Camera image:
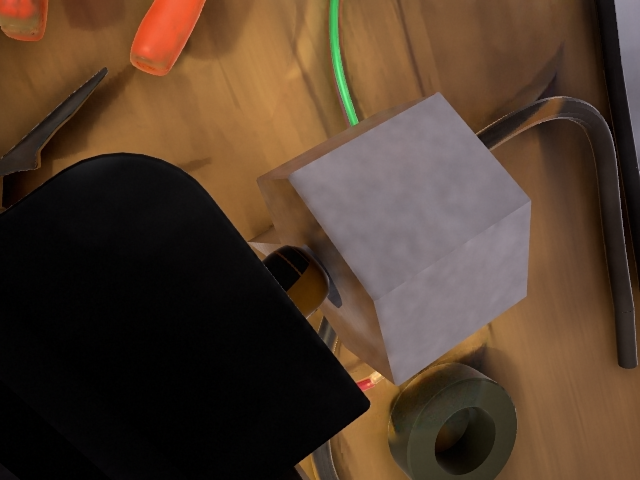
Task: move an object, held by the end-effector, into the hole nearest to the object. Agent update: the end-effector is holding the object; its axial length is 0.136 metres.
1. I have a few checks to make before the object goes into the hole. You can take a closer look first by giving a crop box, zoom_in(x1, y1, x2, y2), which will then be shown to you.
zoom_in(220, 170, 410, 360)
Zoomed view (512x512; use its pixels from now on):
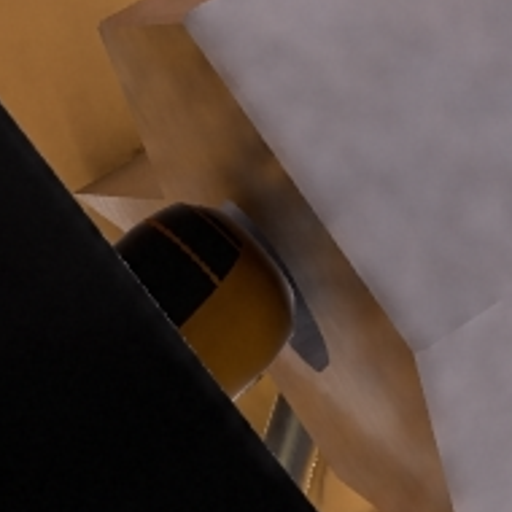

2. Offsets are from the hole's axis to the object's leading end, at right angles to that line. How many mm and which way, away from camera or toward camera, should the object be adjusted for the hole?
5 mm away from the camera.

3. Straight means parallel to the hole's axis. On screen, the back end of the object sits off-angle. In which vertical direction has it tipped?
Down

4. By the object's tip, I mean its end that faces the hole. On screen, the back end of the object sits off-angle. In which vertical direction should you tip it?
Up

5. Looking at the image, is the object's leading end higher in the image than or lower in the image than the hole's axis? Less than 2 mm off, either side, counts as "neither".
Higher

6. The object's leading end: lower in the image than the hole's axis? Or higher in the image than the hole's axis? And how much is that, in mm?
3 mm higher

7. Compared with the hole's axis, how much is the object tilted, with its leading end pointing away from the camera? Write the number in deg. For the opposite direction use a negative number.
0

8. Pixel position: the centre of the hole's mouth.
[272, 287]

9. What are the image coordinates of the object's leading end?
[257, 250]

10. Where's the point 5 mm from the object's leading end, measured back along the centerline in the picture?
[211, 290]

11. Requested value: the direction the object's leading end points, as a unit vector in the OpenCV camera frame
[0.73, -0.64, 0.24]

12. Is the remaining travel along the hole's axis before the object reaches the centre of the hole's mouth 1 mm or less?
Yes

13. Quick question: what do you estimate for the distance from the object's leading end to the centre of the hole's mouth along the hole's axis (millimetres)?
1

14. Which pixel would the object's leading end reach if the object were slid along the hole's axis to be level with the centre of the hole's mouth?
[262, 246]

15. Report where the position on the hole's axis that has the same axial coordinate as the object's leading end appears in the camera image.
[267, 290]

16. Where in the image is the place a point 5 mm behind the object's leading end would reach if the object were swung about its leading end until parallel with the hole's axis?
[205, 281]
